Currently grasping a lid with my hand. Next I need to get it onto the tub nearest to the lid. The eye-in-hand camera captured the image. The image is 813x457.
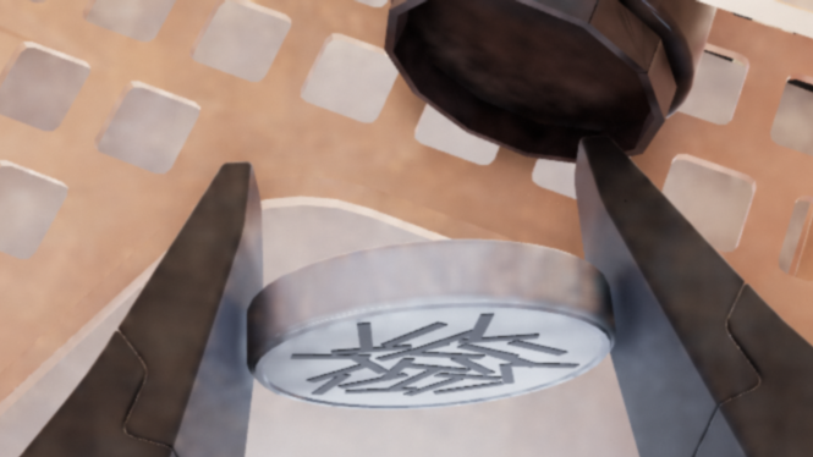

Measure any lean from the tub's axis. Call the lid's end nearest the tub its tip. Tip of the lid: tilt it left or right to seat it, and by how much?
Right by 26°
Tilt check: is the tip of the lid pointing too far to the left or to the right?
left
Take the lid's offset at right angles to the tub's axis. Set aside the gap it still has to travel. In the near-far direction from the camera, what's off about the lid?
It's too far from the camera.
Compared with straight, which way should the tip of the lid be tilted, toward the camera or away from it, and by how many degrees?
Toward the camera, 4°
